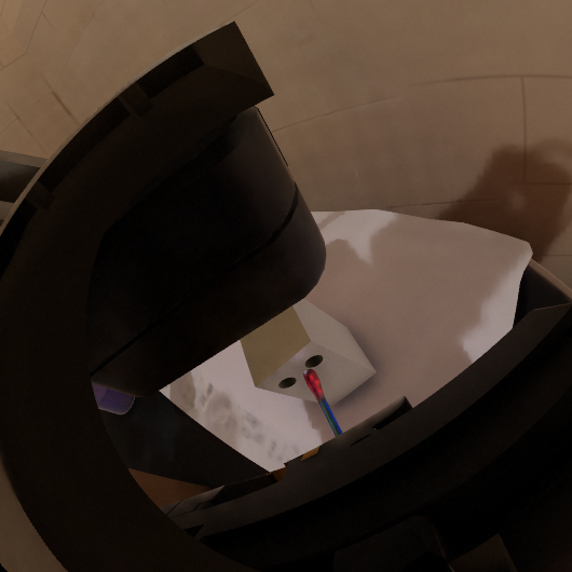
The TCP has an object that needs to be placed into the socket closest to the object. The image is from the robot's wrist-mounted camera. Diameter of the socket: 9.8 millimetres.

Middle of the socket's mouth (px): (314, 361)
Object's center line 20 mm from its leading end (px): (324, 405)
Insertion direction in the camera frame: [-0.38, -0.59, 0.71]
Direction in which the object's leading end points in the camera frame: [-0.37, -0.58, 0.72]
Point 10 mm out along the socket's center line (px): (322, 377)
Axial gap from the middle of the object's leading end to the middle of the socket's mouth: 4.2 mm
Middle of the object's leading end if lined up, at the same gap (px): (317, 368)
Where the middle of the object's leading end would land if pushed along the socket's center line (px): (304, 363)
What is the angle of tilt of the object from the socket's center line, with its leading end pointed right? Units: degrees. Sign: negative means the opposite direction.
1
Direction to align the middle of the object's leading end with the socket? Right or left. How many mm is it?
4.6 mm right
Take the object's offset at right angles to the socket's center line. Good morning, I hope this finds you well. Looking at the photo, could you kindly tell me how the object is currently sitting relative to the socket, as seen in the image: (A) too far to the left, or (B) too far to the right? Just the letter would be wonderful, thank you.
A
